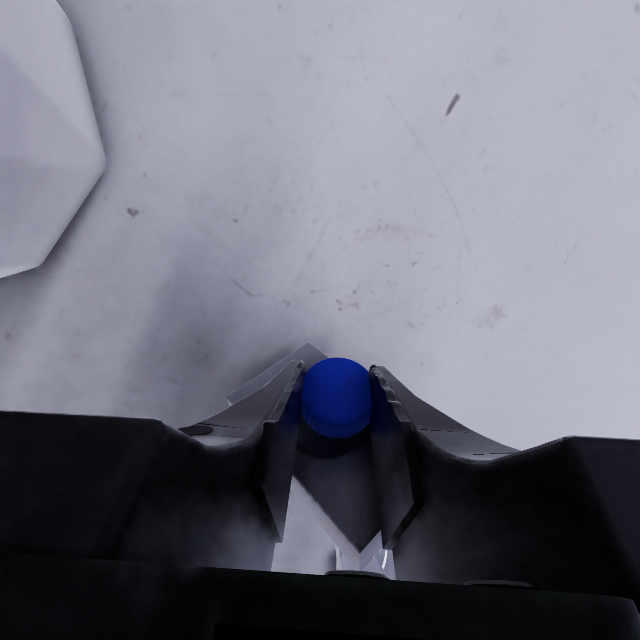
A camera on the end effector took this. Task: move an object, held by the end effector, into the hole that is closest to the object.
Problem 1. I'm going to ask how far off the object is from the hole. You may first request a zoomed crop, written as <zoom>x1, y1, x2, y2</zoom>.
<zoom>230, 340, 420, 530</zoom>
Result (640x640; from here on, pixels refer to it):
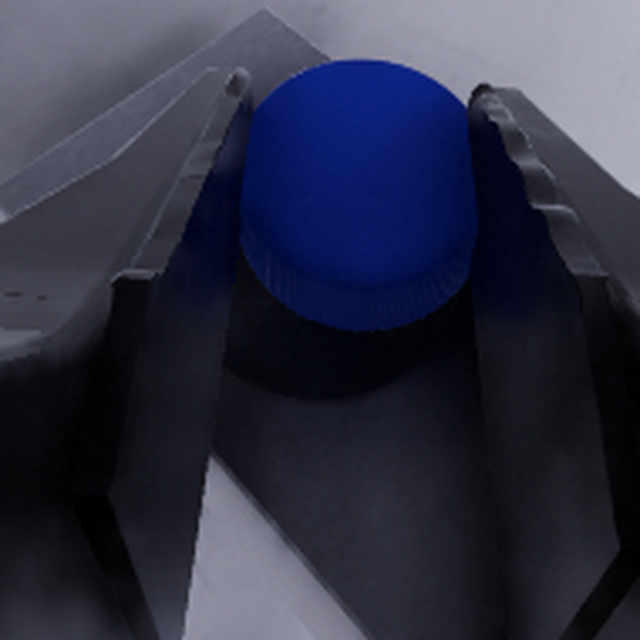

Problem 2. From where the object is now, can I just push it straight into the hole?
No. Tilt the object's tail end 3 degrees left and 8 degrees away from the camera, pivoting on its leading end. Move the object 5.3 mm left and 5.4 mm toward the camera. Then guide it straight in.

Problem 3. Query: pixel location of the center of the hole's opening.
(323, 270)

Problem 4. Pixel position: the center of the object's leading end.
(360, 210)

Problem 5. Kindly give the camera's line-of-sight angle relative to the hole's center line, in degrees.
33 degrees

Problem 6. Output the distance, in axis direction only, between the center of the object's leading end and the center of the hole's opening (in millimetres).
4.1 mm

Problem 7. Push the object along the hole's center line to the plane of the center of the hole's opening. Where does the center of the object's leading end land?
(361, 229)

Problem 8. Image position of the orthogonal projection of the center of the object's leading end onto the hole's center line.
(321, 252)
